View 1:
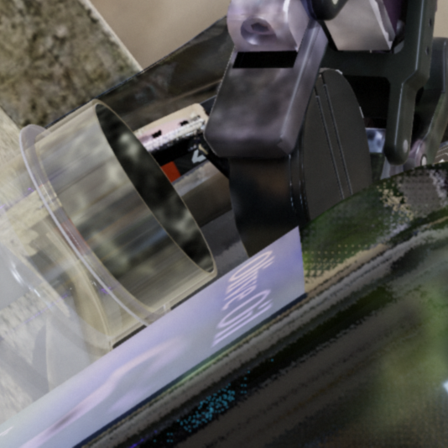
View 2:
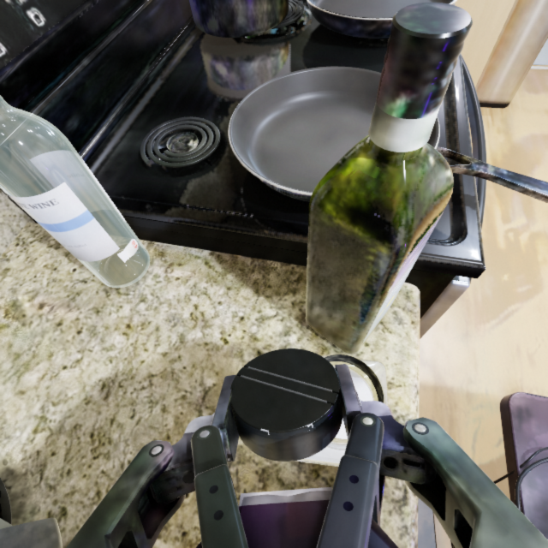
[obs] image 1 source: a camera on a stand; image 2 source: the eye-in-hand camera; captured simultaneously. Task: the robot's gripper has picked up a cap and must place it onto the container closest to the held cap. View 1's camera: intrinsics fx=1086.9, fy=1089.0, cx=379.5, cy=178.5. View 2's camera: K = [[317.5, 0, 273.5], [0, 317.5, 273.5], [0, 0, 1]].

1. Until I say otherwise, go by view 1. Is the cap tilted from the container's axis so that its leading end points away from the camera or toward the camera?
away

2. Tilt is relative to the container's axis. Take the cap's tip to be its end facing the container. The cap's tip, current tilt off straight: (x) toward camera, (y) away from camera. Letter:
y

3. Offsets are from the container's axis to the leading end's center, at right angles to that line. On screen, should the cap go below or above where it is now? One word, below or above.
above

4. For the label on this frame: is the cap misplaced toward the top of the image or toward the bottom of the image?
Bottom

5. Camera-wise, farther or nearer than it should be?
Farther

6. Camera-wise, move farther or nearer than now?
Nearer

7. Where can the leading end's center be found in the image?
(271, 177)

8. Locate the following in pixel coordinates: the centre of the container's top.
(156, 187)

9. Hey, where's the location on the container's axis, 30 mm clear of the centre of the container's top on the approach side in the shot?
(260, 118)

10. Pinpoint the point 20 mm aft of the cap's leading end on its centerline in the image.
(341, 172)

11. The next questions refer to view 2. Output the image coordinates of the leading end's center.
(288, 411)

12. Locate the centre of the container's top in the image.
(342, 394)

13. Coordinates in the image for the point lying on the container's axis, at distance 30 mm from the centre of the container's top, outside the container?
(348, 382)

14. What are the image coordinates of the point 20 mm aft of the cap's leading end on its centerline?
(283, 382)

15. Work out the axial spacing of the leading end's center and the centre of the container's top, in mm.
22.1 mm

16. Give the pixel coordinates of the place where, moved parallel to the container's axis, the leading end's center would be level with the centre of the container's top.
(289, 417)

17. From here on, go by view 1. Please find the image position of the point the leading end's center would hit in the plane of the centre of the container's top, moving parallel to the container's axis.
(203, 223)

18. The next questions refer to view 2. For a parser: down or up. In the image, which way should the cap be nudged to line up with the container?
up

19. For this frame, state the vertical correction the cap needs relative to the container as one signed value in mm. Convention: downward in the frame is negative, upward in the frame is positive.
+12.4 mm
